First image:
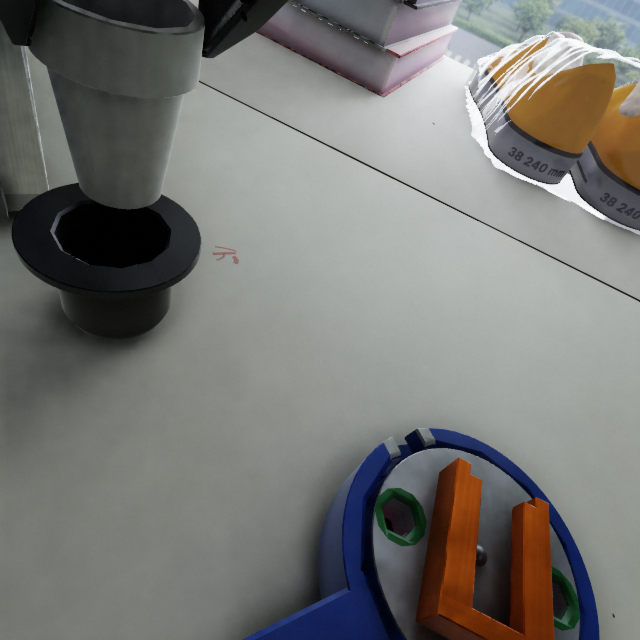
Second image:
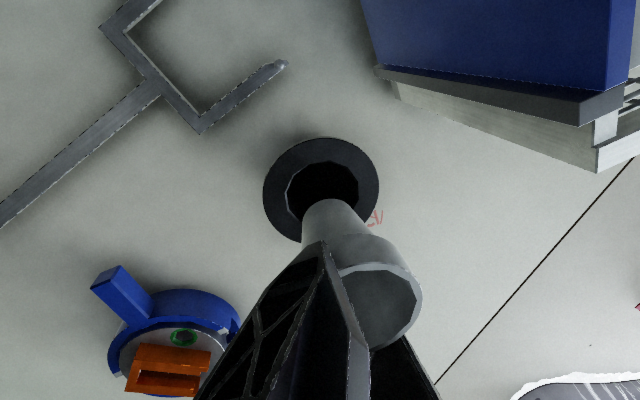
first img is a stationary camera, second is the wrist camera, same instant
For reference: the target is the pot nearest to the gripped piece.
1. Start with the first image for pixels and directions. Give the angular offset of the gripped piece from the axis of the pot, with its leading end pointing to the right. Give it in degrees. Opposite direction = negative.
-1

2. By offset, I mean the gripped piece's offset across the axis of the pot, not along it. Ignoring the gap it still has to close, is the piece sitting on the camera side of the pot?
Yes

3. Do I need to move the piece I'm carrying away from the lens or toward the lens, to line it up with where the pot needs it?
I need to move it away from the lens.

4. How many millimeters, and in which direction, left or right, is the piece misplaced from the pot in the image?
2 mm, right

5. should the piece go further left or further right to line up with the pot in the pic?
further left
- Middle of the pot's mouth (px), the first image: [114, 230]
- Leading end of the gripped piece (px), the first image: [121, 186]
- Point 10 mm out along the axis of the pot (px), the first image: [112, 201]
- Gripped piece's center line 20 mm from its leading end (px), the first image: [120, 113]
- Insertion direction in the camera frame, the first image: [-0.30, 0.64, 0.71]
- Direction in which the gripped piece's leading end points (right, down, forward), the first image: [-0.32, 0.63, 0.71]
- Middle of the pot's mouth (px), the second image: [322, 196]
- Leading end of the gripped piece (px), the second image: [328, 221]
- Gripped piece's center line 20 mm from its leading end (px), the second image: [340, 254]
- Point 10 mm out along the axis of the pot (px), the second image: [327, 207]
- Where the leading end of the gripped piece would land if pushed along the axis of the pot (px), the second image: [321, 202]
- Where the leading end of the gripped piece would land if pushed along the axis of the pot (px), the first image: [123, 233]

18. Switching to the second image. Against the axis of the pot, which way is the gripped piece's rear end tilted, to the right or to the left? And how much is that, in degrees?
1° left

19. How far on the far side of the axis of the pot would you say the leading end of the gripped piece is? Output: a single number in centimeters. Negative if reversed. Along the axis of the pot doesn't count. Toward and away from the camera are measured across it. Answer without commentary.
+0.2

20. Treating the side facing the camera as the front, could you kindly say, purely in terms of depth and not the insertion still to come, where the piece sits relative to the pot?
Behind it
